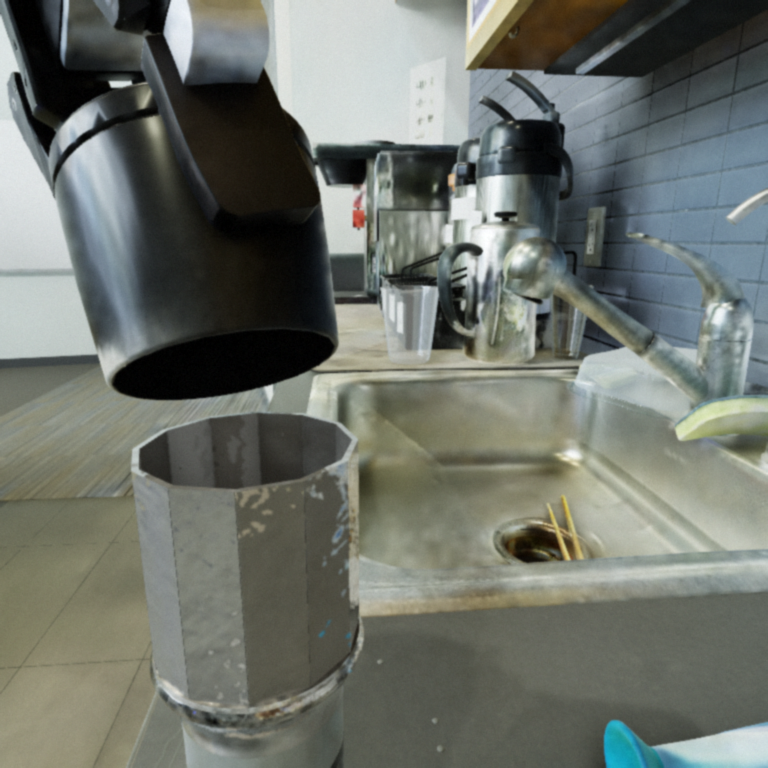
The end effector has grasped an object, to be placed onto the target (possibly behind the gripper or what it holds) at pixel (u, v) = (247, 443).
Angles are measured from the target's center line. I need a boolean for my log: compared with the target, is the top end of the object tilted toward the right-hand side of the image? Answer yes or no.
no

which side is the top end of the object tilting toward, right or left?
left

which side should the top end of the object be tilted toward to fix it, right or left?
right

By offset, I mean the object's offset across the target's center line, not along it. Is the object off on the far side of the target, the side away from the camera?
Yes

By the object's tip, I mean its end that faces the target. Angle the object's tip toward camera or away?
away

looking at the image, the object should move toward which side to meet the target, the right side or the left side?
the right side

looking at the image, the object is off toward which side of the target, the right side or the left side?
the left side

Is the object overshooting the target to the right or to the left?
left
